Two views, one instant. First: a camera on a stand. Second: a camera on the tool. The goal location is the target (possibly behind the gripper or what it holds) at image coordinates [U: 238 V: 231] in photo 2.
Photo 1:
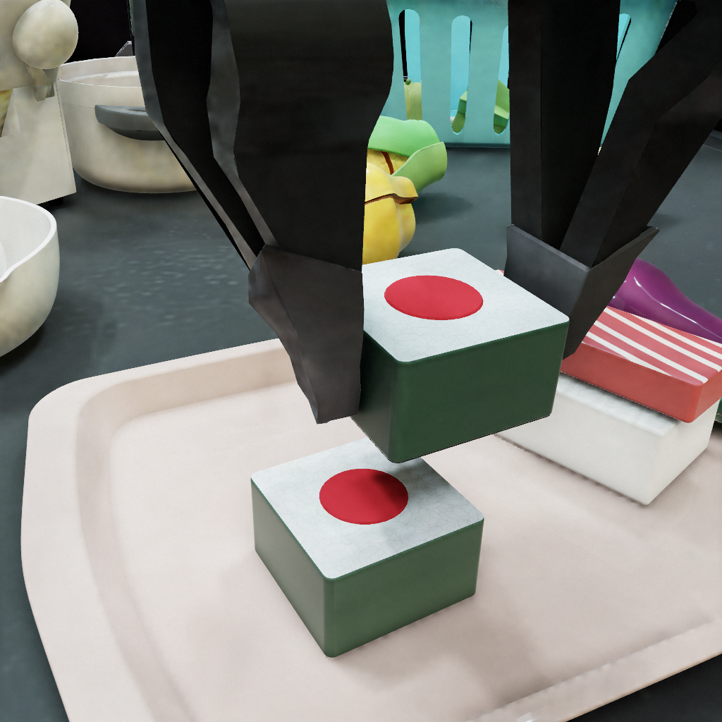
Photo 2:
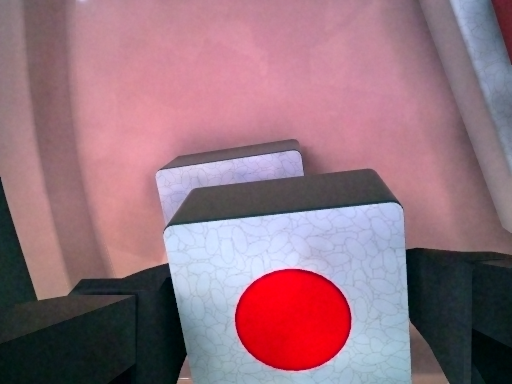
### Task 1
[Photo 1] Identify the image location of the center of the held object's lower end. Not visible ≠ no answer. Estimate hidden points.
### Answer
(424, 391)

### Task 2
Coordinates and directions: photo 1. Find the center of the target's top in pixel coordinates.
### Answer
(363, 493)

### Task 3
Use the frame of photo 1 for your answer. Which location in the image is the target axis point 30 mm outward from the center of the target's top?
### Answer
(366, 367)

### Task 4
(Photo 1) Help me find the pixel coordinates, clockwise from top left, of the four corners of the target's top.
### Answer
(246, 472), (391, 427), (489, 516), (327, 581)

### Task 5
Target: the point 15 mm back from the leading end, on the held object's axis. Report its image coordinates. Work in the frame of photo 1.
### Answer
(430, 325)

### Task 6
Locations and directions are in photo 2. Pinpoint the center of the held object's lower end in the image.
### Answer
(291, 264)

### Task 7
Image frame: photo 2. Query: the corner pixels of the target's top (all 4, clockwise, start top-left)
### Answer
(152, 170), (301, 148), (321, 291), (181, 307)

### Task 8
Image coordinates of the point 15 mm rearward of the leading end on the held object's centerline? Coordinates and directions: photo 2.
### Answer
(292, 302)

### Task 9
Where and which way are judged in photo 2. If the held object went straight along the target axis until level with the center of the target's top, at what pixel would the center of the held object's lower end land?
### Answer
(290, 230)

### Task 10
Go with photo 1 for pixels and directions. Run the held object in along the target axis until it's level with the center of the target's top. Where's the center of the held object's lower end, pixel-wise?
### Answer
(419, 479)

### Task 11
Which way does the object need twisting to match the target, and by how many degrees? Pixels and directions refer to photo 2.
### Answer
Counterclockwise, 2°

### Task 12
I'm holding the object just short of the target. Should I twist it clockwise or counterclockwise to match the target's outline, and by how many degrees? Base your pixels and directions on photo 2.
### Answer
Counterclockwise, 2 degrees.

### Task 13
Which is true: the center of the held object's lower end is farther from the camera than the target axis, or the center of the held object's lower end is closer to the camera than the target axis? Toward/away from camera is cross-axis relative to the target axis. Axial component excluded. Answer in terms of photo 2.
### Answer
Closer

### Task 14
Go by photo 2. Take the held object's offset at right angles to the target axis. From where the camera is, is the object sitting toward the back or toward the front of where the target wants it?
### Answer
front

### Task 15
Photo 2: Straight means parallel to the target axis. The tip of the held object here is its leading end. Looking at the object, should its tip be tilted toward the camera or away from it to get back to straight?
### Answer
away

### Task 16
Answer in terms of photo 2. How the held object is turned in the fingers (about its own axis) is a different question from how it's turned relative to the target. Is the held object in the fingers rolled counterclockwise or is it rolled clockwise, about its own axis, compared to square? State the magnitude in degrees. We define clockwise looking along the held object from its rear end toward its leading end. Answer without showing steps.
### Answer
2° counterclockwise

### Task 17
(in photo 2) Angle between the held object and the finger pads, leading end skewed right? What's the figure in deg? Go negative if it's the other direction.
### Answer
0

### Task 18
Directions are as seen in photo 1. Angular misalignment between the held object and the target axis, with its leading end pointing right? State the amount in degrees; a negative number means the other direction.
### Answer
-1
